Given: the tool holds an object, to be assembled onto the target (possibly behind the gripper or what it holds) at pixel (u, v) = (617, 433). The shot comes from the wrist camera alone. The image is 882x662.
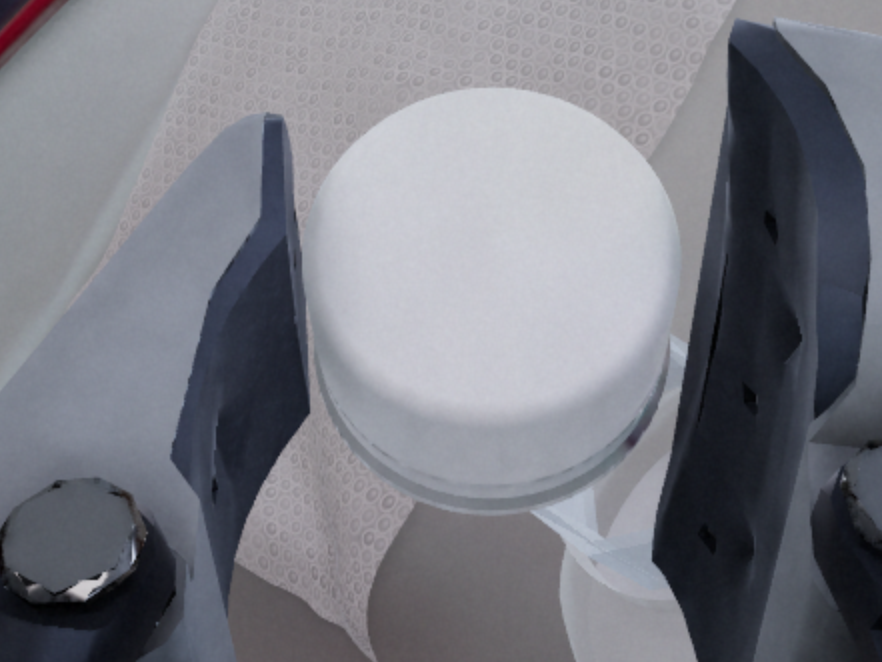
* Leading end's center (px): [492, 341]
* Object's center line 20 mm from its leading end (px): [489, 243]
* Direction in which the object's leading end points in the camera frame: [0.00, 0.51, 0.86]
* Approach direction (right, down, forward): [0.44, 0.43, 0.78]
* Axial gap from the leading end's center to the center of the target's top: 30 mm
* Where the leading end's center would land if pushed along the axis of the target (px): [619, 433]
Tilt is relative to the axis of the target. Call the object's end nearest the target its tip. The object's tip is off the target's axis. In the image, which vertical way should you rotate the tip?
Up
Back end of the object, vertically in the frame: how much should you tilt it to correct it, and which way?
2°, down
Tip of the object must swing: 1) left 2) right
2
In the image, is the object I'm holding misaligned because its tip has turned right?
No
